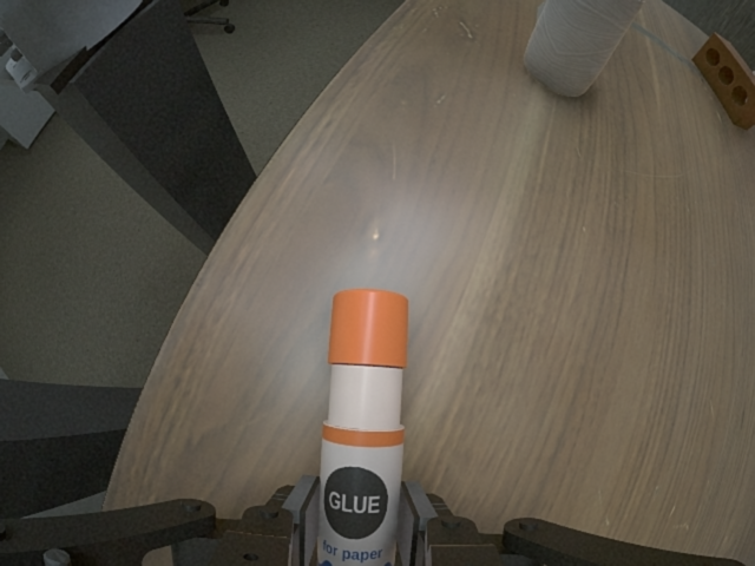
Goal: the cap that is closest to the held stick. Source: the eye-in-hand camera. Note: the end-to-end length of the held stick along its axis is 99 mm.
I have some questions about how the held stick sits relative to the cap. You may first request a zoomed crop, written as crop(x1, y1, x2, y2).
crop(180, 266, 480, 566)
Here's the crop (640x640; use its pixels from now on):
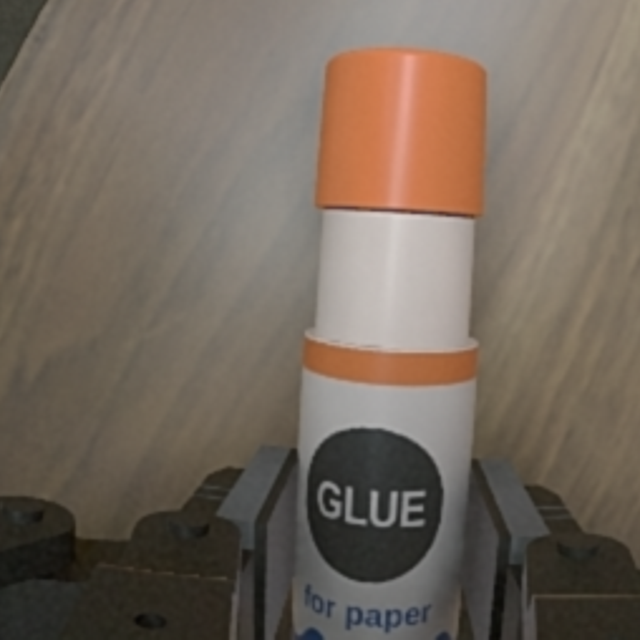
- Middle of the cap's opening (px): (398,212)
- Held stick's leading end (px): (398,215)
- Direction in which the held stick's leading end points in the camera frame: [0.06, -0.96, 0.27]

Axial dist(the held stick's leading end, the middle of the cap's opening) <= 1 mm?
Yes
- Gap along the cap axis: 1 mm
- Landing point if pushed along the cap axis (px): (399,212)

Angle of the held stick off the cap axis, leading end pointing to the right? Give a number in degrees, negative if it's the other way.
+0.4
